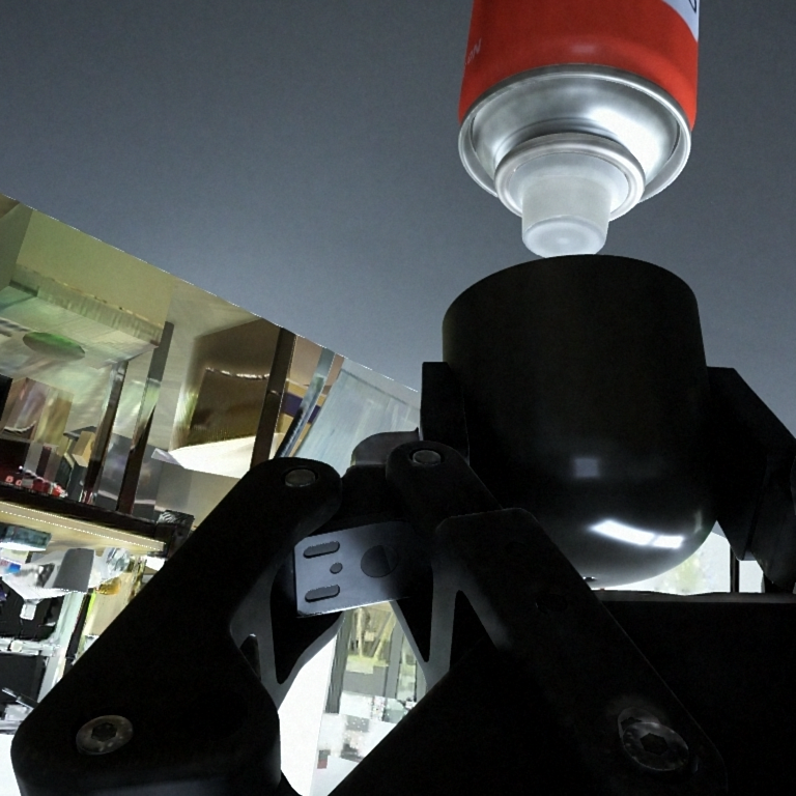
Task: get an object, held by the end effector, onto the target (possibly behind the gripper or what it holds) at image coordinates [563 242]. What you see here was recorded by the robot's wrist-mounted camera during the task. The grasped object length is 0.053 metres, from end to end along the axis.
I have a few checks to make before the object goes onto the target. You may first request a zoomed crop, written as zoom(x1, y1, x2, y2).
zoom(306, 140, 796, 630)
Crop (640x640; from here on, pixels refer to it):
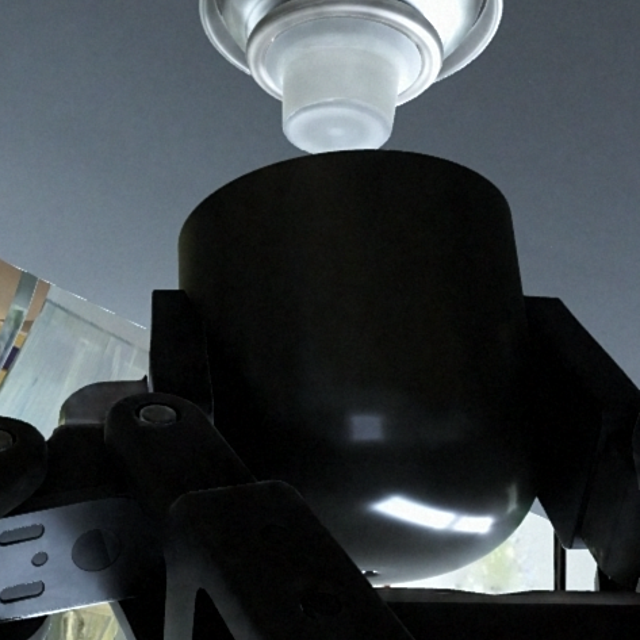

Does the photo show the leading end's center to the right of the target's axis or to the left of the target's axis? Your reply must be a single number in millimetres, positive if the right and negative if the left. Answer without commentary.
2.1

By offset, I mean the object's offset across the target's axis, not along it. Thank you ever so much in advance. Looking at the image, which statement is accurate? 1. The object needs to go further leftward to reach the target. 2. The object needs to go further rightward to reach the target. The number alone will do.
1

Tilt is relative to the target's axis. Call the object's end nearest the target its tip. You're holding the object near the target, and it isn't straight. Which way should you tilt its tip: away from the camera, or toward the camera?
toward

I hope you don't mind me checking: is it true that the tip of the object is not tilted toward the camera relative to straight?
Yes

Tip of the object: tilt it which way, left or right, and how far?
8° to the right

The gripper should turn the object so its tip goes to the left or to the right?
So the tip goes to the right.

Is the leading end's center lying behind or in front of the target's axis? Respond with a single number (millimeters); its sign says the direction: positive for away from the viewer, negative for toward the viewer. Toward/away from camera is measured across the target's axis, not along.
3.1
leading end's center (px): (340, 243)
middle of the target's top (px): (336, 133)
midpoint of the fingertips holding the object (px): (342, 340)
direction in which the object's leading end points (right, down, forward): [0.02, -0.90, 0.43]
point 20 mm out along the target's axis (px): (326, 244)
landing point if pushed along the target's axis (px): (348, 143)
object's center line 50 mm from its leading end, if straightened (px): (315, 555)
